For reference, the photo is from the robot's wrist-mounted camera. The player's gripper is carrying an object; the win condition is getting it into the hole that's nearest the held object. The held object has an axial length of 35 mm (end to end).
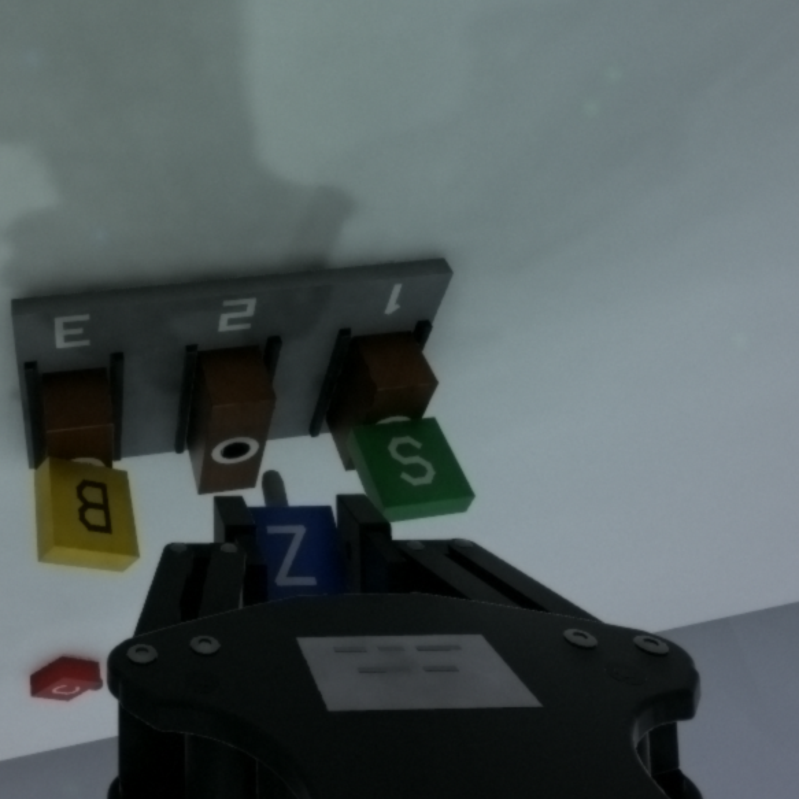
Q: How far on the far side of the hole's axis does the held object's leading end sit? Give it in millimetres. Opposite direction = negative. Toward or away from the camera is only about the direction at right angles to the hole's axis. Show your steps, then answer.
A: Leading end at [270, 473], hole at [235, 450]
Gap along the axis ≈ 12.6 mm
Pushed straight in, it lands at [257, 431]
Its miss has a component of 13.1 px closer to the camera
Scale that way ≈ 1.78 px/mm
Offset = 13.1 / 1.78 = 7.4 mm
Answer: -7.4
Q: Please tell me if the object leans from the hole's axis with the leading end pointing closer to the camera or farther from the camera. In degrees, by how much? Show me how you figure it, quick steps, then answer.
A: If it were straight, the object would be seen about 65° from end-on
It's seen about 62° from end-on
Its rear end leans 65 - 62 = 3° closer to the camera, so its leading end points farther from the camera
Answer: farther, 3 deg
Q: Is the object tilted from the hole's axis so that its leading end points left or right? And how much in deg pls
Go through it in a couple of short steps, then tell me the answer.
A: Leading end at [270, 473]
20 mm back along its center line: [285, 550]
If it were straight, that would be at [294, 550]
The difference has a component of 8.2 px left
At about 4.01 px/mm, that's 8.2 / 4.01 = 2.0 mm
Its rear end leans asin(2.0 / 20) = 6° that way, so its leading end points right
Answer: right, 6 deg
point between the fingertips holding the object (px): [289, 532]
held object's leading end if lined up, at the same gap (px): [246, 493]
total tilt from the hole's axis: 7 deg
